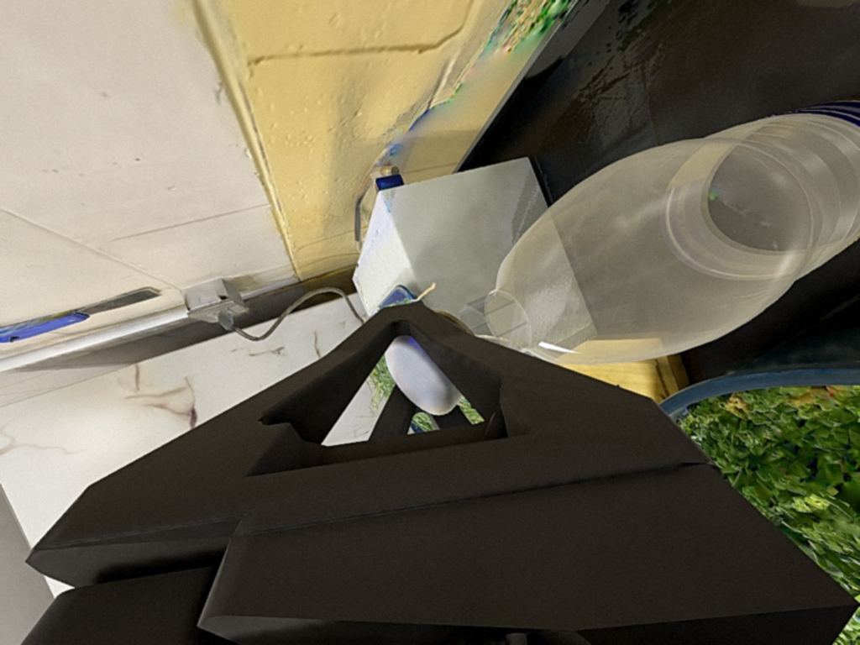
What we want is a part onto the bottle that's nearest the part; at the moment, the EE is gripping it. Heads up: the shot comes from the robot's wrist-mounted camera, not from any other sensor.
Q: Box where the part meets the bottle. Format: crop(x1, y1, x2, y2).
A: crop(370, 250, 540, 420)
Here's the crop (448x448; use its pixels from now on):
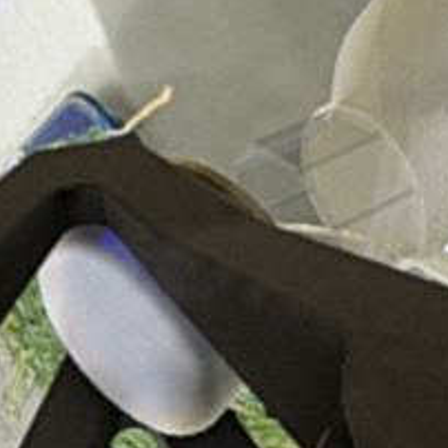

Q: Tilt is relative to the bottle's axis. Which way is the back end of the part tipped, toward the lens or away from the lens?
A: Toward the lens

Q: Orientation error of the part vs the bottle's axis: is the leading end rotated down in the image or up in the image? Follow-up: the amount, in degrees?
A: 13° up

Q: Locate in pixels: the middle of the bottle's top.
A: (281, 226)

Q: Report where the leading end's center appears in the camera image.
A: (207, 263)

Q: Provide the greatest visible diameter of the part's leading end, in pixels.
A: 242

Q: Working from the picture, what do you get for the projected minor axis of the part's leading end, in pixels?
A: 138

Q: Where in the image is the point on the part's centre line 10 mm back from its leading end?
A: (159, 305)

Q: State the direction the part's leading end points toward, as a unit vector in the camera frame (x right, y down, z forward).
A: [0.66, -0.48, 0.58]

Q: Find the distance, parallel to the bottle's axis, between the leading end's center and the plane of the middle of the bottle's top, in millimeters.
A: 12.7 mm

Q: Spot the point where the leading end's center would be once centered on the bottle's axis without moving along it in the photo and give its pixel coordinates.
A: (206, 262)

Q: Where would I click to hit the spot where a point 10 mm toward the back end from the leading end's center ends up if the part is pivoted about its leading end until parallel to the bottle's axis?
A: (143, 294)

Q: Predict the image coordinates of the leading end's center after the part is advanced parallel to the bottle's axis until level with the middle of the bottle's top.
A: (282, 228)

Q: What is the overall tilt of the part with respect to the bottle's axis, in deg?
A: 19
